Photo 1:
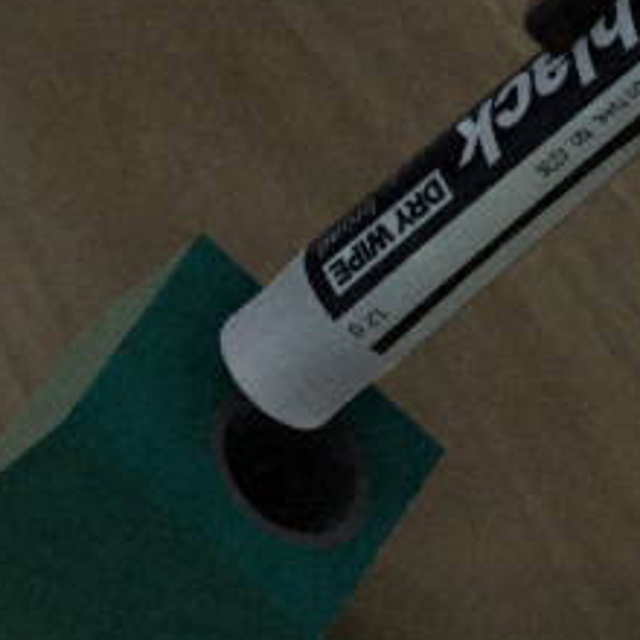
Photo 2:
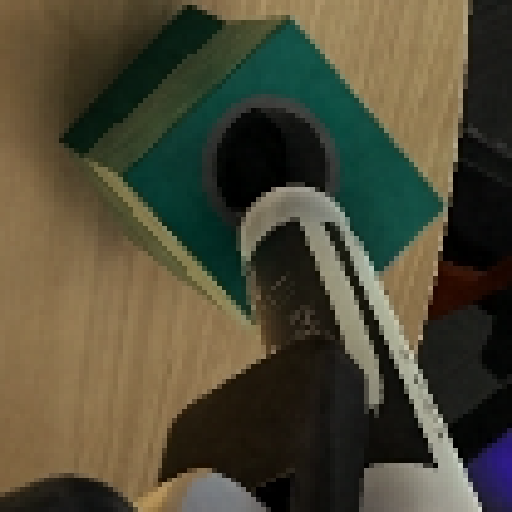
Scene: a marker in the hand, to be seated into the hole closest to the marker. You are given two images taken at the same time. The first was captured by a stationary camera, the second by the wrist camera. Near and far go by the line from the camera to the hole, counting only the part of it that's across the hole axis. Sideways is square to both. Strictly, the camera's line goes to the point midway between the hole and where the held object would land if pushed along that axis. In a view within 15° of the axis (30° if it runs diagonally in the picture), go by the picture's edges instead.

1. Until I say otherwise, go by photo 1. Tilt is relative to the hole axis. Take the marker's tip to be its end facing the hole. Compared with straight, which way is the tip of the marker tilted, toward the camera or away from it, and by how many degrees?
Toward the camera, 17°
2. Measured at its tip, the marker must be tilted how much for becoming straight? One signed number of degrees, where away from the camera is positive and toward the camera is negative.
+17°
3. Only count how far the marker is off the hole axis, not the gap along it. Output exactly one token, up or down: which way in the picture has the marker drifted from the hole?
up
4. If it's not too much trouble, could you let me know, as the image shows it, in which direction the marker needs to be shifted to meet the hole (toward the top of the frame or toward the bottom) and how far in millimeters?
Toward the bottom of the frame, 11.0 mm
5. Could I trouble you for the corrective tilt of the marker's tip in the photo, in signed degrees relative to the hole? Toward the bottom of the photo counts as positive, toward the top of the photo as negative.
-3°
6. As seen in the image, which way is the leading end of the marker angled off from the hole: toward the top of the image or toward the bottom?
bottom
